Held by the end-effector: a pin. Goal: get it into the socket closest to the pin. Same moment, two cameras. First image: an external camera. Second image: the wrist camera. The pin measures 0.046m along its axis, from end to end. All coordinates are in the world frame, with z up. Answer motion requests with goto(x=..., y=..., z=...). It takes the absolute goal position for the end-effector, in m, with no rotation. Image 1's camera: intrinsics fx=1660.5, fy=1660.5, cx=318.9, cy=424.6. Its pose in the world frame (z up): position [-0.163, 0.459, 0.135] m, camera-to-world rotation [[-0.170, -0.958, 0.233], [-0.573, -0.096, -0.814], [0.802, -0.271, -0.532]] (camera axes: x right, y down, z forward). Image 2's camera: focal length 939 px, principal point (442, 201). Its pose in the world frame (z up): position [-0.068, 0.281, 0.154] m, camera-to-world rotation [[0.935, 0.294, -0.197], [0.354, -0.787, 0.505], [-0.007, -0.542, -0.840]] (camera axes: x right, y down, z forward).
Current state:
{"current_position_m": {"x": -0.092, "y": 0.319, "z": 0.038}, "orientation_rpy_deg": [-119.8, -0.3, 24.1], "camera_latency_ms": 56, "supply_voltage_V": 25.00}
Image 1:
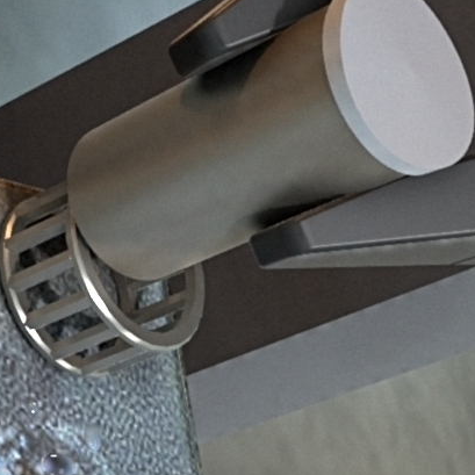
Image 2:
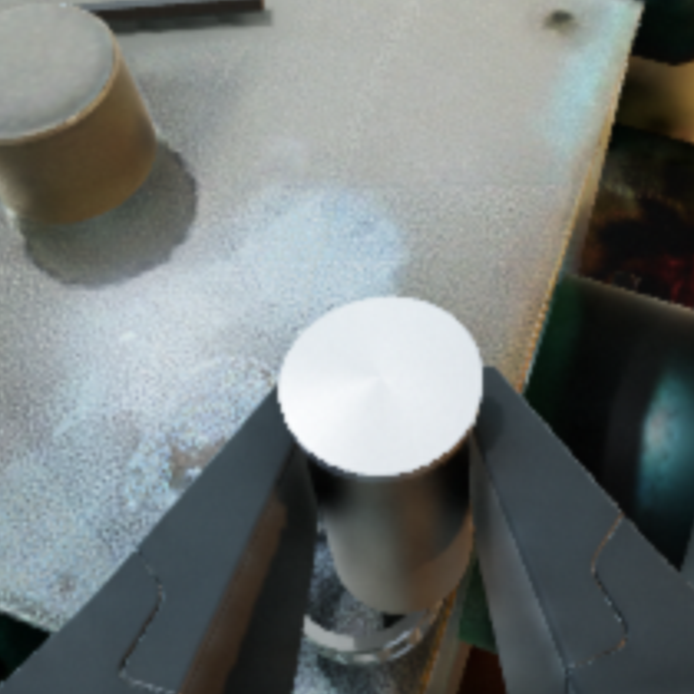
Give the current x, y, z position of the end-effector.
{"x": -0.092, "y": 0.319, "z": 0.038}

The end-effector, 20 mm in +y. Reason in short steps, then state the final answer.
Now at {"x": -0.092, "y": 0.319, "z": 0.038}
Move by {"x": 0.000, "y": 0.020, "z": 0.000}
x: -0.092 + 0.000 = -0.092
y: 0.319 + 0.020 = 0.339
z: 0.038 + 0.000 = 0.038
=> goto(x=-0.092, y=0.339, z=0.038)
